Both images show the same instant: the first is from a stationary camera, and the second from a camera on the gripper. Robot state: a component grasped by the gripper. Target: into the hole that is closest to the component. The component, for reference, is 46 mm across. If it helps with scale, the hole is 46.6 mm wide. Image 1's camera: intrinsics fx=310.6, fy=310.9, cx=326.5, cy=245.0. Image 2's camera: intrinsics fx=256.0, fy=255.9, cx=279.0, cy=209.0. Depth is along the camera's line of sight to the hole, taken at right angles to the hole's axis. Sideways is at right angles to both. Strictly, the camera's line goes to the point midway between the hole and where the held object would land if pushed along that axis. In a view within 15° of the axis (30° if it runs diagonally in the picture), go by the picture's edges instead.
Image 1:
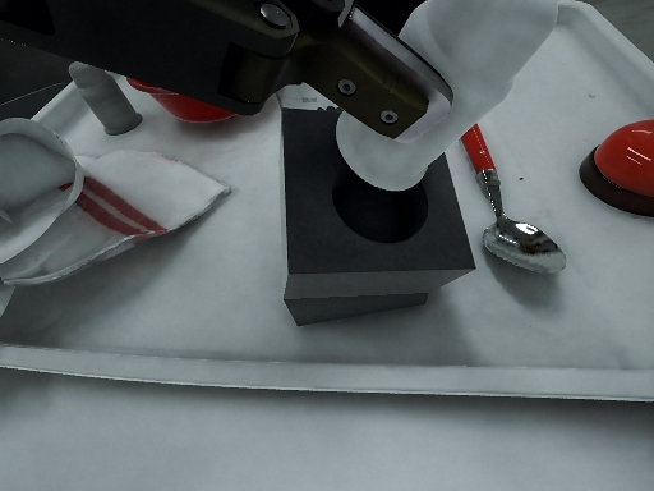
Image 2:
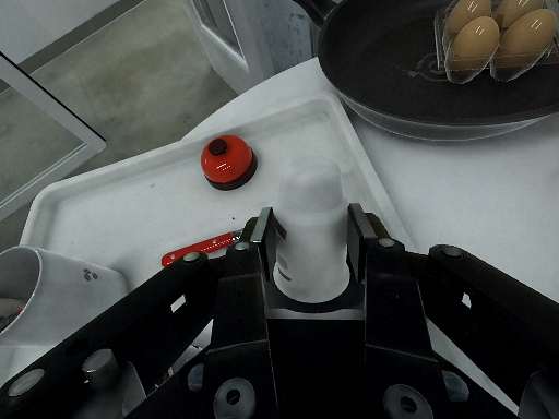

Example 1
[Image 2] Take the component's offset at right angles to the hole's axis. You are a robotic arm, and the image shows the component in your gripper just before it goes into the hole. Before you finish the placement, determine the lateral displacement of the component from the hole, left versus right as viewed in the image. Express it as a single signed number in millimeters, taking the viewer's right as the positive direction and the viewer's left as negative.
-17 mm

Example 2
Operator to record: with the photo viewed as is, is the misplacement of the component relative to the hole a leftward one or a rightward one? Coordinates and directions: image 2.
Leftward

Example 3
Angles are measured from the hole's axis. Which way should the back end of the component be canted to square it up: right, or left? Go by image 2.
It should be canted right.

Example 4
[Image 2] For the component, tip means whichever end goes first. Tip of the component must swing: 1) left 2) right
1

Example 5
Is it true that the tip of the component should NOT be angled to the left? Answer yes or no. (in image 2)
no

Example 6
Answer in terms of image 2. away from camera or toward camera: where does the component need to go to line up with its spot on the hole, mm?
away from camera, 10 mm

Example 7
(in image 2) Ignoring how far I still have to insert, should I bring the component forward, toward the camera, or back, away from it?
I should bring it back.

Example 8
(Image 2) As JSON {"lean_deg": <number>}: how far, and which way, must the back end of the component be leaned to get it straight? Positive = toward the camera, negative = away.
{"lean_deg": 11}

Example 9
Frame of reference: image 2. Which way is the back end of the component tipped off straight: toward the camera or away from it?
The back end is tipped away from the camera.
